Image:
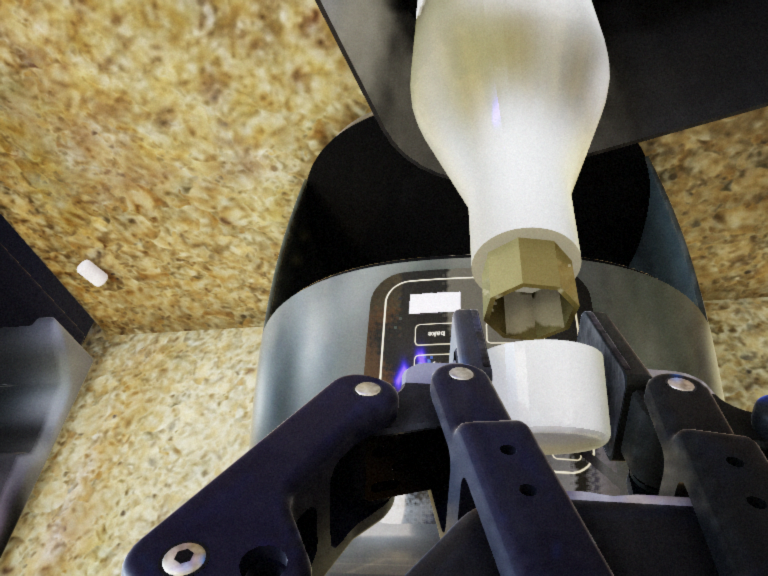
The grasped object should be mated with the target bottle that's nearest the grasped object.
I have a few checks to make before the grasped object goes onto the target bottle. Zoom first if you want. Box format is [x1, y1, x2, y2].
[420, 210, 670, 460]
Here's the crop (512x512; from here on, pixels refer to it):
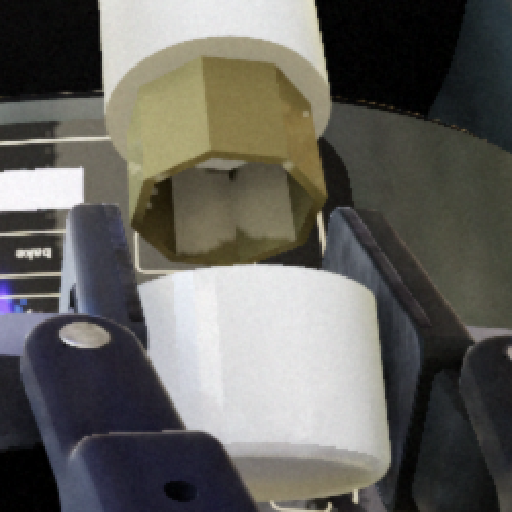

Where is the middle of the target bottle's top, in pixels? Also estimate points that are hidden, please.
x=226, y=211

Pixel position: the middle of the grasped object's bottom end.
x=239, y=311

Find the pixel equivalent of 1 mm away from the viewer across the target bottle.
4.8

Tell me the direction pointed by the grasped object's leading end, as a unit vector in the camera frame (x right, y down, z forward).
[0.04, -0.90, 0.43]

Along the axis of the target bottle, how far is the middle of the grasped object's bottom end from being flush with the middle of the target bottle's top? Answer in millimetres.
17 mm

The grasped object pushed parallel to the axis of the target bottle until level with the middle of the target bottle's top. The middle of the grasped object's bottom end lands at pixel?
x=228, y=198

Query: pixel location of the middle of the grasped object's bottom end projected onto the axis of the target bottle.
x=238, y=323

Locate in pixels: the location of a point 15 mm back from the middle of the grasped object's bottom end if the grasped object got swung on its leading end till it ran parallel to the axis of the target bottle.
x=251, y=422

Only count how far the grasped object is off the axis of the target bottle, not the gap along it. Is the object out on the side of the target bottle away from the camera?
No

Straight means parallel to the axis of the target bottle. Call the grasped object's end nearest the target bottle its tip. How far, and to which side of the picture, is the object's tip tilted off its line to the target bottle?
2° to the right

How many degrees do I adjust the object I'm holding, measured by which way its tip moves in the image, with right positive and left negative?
-2°

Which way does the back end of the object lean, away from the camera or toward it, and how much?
Away from the camera, 15 degrees.
